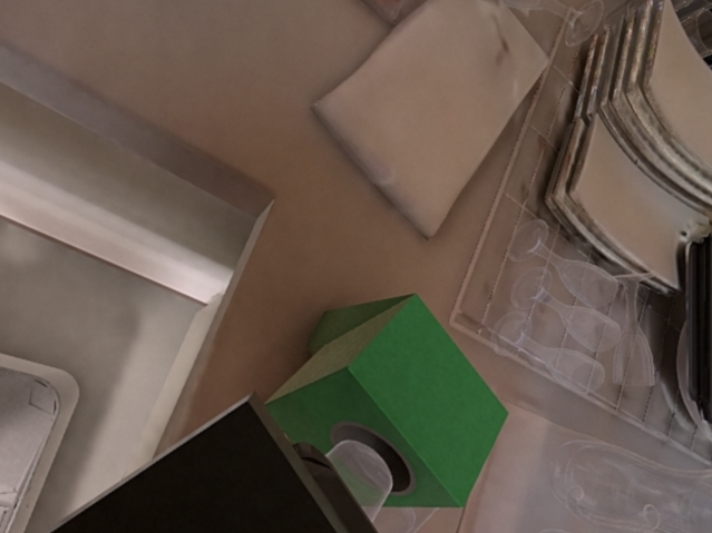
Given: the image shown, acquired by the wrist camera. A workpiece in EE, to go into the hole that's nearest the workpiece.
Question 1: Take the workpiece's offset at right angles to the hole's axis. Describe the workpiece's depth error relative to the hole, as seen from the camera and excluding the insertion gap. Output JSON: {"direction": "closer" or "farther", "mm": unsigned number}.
{"direction": "farther", "mm": 3.8}

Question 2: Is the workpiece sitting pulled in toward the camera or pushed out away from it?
Pushed out away from the camera, 3.8 mm.

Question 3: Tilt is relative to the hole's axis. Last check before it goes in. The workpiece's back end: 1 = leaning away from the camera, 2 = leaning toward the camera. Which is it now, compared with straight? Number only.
2

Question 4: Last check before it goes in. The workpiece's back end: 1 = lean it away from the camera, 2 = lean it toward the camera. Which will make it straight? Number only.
1

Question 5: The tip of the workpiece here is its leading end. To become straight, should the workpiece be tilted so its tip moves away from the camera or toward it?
It should be tilted so its tip moves toward the camera.
